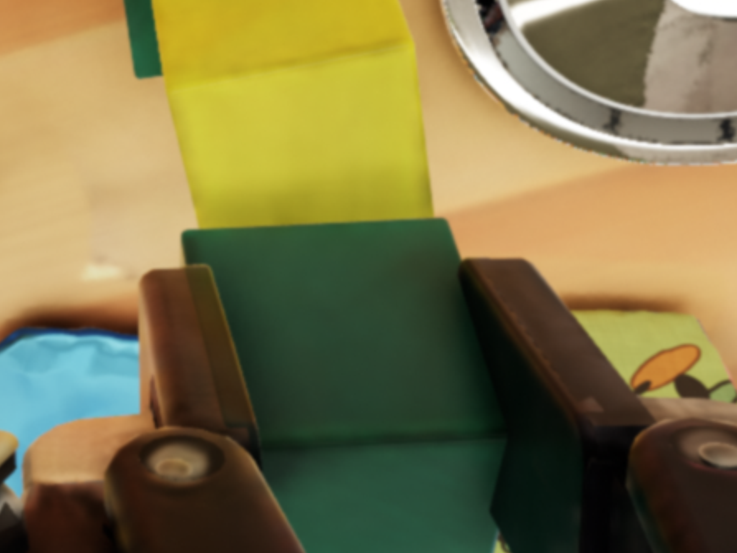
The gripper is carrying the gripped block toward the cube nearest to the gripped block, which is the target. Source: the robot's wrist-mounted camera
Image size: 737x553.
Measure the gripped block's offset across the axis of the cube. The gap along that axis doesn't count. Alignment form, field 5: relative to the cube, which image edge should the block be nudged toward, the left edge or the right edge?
Right edge
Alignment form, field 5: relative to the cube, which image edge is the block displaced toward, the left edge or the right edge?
Left edge
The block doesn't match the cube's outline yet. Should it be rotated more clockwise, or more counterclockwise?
It should be rotated more counterclockwise.
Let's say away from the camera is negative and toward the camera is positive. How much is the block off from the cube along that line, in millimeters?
-7 mm
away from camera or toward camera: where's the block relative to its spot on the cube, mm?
away from camera, 7 mm
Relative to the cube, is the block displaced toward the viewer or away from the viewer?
Away from the viewer
